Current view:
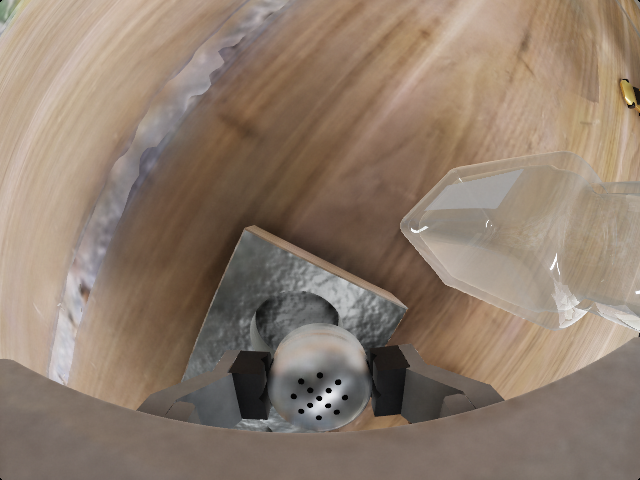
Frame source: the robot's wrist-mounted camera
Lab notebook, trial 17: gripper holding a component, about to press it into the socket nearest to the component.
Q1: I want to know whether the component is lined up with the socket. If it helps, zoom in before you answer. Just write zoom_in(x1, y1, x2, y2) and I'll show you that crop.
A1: zoom_in(220, 210, 450, 440)
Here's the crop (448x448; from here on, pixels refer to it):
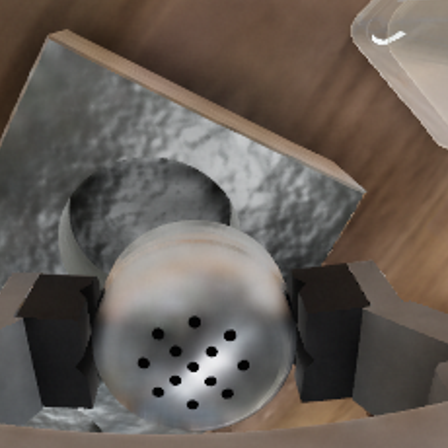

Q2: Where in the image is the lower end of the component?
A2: x=195, y=306

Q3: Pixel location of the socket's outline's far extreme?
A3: x=156, y=319

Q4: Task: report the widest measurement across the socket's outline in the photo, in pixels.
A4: 183 px

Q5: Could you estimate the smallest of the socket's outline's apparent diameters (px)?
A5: 162 px

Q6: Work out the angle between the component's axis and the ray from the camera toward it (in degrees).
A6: 23°

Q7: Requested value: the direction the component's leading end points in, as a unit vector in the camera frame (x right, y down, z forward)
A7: [0.01, 0.05, 1.00]

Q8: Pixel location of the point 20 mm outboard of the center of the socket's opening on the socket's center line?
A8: x=149, y=301

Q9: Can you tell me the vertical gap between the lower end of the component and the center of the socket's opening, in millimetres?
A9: 6.0 mm

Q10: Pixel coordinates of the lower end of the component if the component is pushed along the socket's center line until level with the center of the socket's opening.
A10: x=192, y=289

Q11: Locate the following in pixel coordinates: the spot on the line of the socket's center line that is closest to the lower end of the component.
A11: x=149, y=259

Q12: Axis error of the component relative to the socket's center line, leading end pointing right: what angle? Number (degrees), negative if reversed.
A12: 4

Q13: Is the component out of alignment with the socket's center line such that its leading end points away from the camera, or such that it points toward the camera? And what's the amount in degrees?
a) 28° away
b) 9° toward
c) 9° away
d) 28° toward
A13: c

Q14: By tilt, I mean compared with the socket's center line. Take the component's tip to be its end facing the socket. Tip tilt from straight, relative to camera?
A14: 9° away from the camera.

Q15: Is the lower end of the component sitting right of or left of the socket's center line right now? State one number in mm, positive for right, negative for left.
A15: 7.3

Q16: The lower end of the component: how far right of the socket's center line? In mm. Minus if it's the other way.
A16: 7.3

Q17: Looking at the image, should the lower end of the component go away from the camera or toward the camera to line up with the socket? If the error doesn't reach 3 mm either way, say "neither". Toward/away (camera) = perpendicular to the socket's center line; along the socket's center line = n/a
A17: Toward

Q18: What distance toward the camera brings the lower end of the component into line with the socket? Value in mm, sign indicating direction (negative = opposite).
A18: 10.4

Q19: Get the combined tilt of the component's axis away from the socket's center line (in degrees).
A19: 10°
